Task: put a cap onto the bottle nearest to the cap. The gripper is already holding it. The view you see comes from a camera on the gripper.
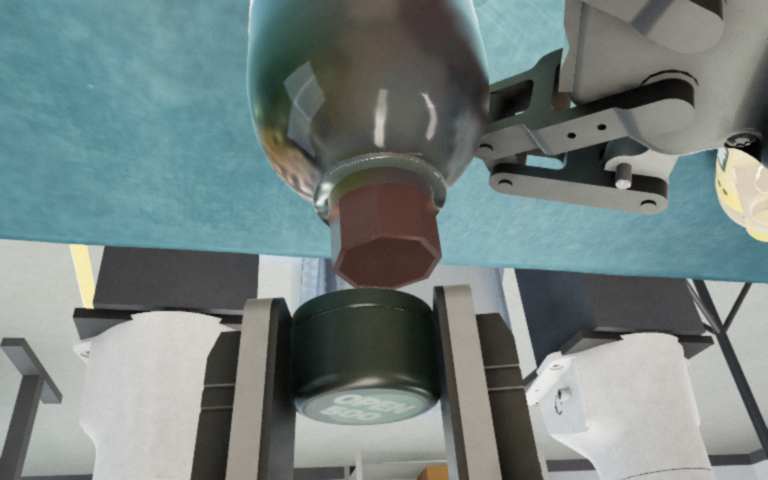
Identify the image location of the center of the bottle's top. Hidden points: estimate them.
(386, 264)

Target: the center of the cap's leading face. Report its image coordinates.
(362, 319)

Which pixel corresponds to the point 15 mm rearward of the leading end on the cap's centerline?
(365, 388)

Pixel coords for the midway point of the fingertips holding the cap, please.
(362, 341)

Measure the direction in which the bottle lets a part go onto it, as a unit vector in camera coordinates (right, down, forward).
[-0.08, -0.83, 0.55]

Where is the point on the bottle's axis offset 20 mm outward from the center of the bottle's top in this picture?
(394, 347)

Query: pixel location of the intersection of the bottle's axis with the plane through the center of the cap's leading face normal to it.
(391, 316)

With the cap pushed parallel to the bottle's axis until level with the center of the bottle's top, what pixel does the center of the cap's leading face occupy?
(359, 266)

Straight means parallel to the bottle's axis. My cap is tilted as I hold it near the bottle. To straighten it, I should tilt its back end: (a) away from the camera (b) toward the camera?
b

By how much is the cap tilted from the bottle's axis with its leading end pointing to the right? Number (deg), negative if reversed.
1

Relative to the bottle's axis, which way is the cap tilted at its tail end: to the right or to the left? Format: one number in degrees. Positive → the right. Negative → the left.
-1

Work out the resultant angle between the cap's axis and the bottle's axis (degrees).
3°
